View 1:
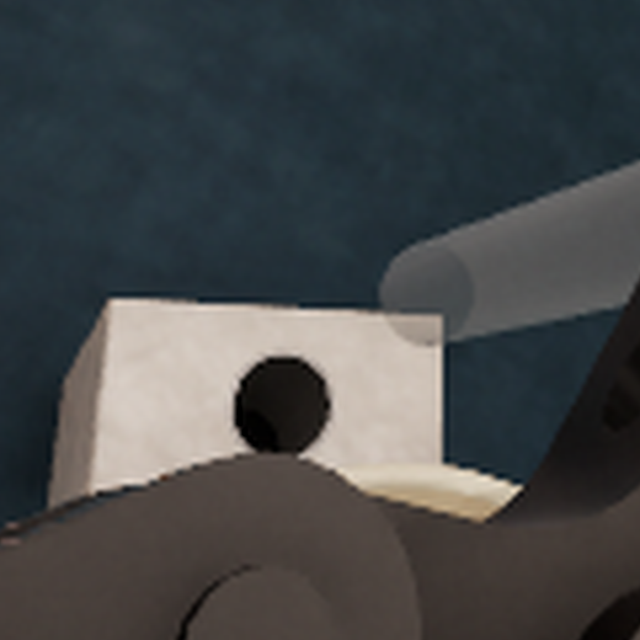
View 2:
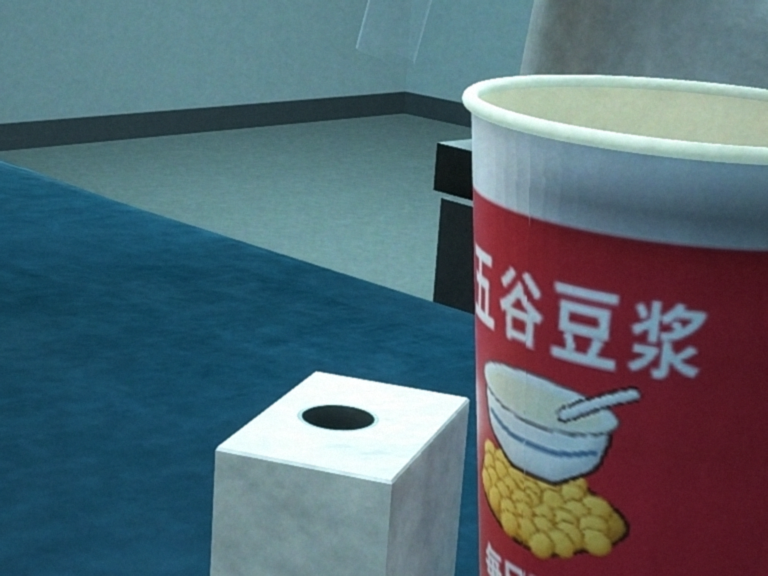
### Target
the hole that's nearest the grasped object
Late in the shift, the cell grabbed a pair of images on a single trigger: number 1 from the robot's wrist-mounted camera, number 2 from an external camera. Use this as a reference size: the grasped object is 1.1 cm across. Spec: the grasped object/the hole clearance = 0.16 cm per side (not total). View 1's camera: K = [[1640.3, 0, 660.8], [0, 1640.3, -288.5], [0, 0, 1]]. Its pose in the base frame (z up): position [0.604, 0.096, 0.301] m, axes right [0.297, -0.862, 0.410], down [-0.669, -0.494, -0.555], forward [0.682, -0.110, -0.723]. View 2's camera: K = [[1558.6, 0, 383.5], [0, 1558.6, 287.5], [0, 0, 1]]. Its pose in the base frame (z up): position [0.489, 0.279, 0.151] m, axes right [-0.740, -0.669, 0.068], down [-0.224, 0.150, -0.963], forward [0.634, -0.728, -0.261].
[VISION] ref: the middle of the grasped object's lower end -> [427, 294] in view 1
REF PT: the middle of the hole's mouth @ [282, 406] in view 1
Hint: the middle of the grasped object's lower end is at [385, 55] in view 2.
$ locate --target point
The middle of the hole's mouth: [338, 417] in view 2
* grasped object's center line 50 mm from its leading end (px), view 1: [607, 241]
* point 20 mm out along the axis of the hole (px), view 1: [317, 370]
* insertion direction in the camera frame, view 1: [-0.41, 0.56, 0.72]
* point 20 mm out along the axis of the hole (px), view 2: [344, 319]
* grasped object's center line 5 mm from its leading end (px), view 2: [392, 28]
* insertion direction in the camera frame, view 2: [-0.07, 0.96, 0.26]
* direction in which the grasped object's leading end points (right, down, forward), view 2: [-0.26, 0.92, 0.29]
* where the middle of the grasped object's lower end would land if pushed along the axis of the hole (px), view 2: [360, 422]
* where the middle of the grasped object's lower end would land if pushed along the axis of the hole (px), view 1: [276, 440]
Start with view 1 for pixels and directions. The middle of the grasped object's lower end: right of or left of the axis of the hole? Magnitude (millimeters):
left, 0.1 mm
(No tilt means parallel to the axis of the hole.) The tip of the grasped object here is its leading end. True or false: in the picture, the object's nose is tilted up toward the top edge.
True
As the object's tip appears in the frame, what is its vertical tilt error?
Tip tilted up
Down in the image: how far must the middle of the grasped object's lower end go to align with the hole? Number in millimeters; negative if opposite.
-4.8
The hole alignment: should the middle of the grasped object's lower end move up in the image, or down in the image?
up
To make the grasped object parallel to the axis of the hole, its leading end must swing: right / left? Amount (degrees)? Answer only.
right, 2°
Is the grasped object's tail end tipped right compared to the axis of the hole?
yes
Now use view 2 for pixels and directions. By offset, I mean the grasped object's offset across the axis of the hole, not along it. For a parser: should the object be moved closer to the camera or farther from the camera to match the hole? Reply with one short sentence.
It should be moved farther from the camera.
